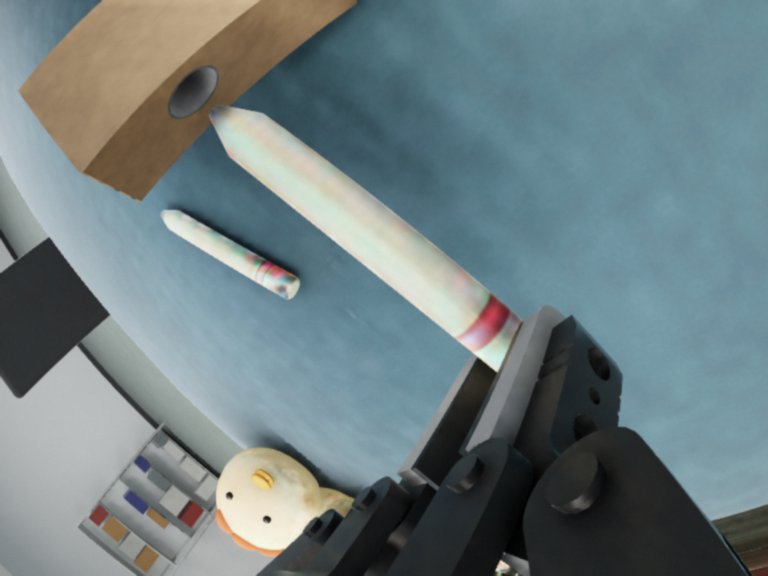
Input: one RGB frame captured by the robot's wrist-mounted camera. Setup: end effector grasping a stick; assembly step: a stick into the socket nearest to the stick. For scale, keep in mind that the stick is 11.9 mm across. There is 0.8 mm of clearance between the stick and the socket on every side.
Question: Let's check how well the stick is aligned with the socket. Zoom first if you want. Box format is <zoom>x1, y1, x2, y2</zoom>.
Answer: <zoom>110, 10, 370, 270</zoom>
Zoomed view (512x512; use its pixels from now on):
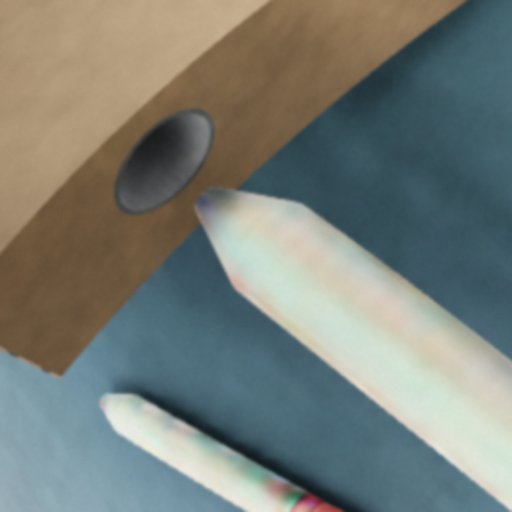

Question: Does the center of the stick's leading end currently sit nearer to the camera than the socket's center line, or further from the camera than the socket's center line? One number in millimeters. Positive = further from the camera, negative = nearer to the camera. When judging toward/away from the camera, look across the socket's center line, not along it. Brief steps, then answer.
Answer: Leading end at (206, 199), socket at (165, 162)
Gap along the axis ≈ 6.4 mm
Pushed straight in, it lands at (173, 170)
Its miss has a component of 10.8 px further from the camera
Scale that way ≈ 4.33 px/mm
Offset = 10.8 / 4.33 = 2.5 mm
Answer: 2.5

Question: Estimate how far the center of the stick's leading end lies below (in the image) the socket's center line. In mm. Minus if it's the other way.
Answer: 0.1

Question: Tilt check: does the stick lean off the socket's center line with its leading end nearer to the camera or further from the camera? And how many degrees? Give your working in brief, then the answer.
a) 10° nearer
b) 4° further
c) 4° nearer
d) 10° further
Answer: Leading end at (206, 199)
30 mm back along its center line: (395, 344)
If it were straight, that would be at (387, 360)
The difference has a component of 4.2 px nearer to the camera
At about 1.87 px/mm, that's 4.2 / 1.87 = 2.2 mm
Its tail end leans asin(2.2 / 30) = 4° that way, so its leading end points further from the camera
Answer: b

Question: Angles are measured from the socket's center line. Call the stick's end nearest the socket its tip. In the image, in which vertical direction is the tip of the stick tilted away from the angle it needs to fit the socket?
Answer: Down
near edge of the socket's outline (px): (141, 141)
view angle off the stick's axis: 56°
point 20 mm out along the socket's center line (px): (277, 261)
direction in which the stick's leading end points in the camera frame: [-0.78, -0.63, -0.03]
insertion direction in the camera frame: [-0.74, -0.67, -0.11]
